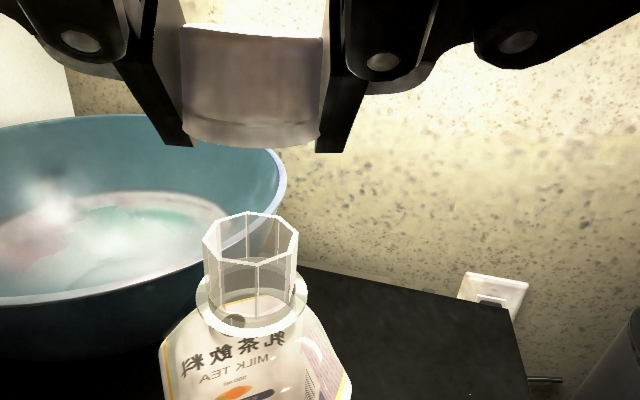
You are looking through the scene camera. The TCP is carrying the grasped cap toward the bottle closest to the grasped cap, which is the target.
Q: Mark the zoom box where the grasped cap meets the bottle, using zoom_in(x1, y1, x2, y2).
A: zoom_in(10, 0, 400, 390)
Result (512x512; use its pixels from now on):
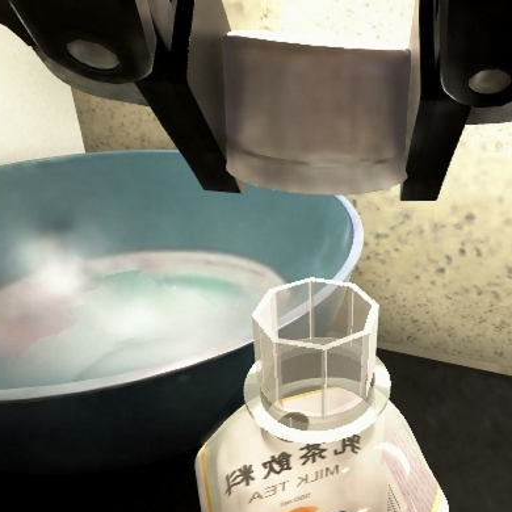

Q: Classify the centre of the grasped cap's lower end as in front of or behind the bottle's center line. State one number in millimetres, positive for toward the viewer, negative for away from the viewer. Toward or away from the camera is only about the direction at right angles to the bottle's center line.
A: +2.1

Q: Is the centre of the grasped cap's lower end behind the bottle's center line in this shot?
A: no

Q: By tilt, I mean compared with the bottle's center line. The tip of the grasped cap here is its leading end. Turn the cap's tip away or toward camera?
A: away

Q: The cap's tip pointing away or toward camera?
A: toward

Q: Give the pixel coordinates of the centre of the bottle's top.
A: (317,309)

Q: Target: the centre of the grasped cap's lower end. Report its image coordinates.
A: (319,171)

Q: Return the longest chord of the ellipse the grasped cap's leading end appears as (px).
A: 183 px

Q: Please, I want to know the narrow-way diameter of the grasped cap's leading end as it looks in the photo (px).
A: 43 px

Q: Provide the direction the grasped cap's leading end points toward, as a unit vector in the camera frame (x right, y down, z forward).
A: [-0.08, 0.92, 0.39]

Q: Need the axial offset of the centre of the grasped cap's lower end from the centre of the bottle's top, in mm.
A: 31.7 mm

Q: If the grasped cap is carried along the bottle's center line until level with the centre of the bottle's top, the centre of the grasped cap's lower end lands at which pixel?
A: (320,315)
